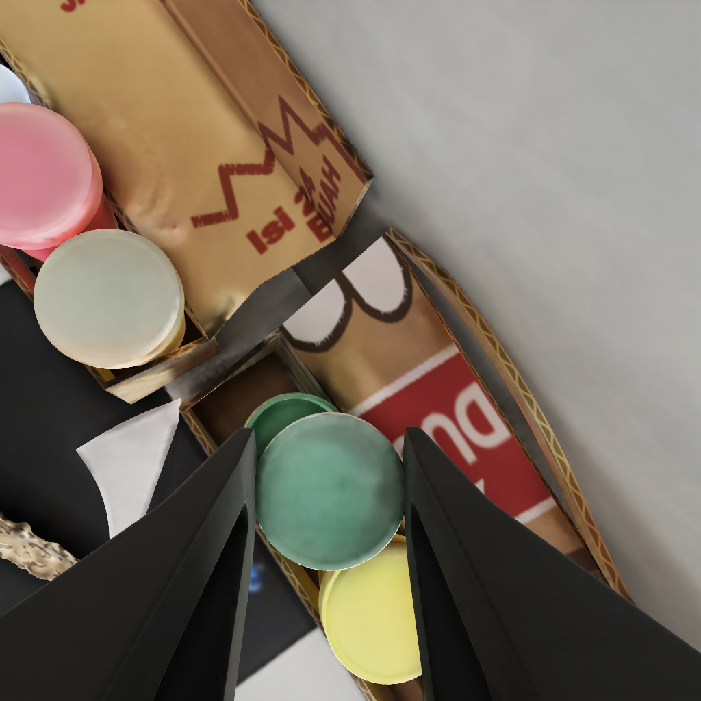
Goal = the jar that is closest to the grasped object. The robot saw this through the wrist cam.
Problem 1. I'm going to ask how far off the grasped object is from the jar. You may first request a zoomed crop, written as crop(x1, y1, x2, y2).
crop(200, 370, 470, 640)
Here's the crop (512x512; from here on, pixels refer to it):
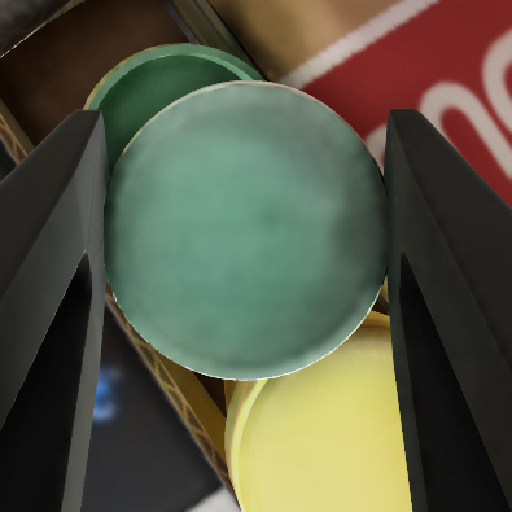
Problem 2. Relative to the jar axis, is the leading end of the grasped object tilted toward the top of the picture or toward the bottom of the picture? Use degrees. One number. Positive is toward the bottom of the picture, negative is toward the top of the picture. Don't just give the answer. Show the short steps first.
Leading end at (247, 218)
10 mm back along its center line: (246, 233)
If it were straight, that would be at (260, 229)
The difference has a component of 4.0 px toward the bottom of the picture
At about 9.96 px/mm, that's 4.0 / 9.96 = 0.4 mm
Its rear end leans asin(0.4 / 10) = 2° that way, so its leading end points toward the top of the picture
Answer: -2
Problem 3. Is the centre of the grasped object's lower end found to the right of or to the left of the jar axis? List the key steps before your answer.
Leading end at (247, 218), jar at (186, 150)
Gap along the axis ≈ 8.5 mm
Pushed straight on, it lands at (237, 210)
Its miss has a component of 51.6 px to the right
Scale that way ≈ 8.39 px/mm
Offset = 51.6 / 8.39 = 6.2 mm
Answer: Right
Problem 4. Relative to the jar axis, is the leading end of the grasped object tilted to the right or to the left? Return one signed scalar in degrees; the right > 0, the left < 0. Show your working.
Leading end at (247, 218)
10 mm back along its center line: (246, 233)
If it were straight, that would be at (260, 229)
The difference has a component of 13.9 px to the left
At about 9.66 px/mm, that's 13.9 / 9.66 = 1.4 mm
Its rear end leans asin(1.4 / 10) = 8° that way, so its leading end points to the right
Answer: 8
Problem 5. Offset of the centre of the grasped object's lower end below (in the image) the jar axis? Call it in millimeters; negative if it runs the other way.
7.0
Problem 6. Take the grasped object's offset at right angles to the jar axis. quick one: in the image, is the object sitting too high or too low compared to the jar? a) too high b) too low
b
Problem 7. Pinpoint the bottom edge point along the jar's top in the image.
(185, 260)
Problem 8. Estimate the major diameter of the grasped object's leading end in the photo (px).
279 px
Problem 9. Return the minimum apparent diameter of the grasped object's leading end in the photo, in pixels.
273 px
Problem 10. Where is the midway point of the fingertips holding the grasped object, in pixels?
(246, 153)
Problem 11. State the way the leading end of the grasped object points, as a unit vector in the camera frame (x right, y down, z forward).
[-0.03, 0.07, 1.00]
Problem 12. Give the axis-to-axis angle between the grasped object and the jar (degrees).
9 degrees
